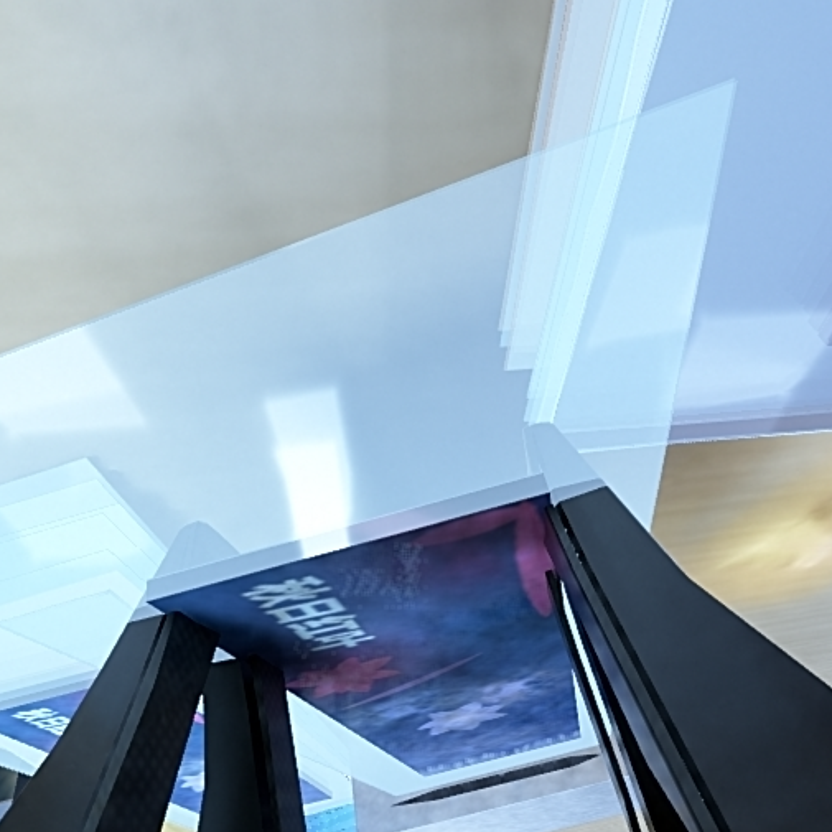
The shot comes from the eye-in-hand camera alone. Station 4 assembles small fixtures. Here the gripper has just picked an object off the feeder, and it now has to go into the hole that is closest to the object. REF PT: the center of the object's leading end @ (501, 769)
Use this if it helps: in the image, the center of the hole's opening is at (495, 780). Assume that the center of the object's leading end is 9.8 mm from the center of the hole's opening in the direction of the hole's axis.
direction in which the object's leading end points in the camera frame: [0.19, 0.49, 0.85]
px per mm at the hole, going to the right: 2.8
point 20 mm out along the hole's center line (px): (488, 765)
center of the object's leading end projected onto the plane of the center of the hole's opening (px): (504, 776)
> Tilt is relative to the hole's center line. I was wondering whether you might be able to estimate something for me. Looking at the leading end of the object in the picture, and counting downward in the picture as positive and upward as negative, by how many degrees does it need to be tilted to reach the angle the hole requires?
+6°
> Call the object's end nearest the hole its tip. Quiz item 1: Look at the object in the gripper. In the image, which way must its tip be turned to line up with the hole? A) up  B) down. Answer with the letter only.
B
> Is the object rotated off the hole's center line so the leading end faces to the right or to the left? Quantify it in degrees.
right, 1 degree
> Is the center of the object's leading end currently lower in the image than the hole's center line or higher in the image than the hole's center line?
higher
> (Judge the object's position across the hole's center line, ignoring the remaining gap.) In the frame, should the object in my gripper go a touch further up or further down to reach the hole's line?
down
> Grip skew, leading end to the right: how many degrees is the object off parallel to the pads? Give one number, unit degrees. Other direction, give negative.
-1
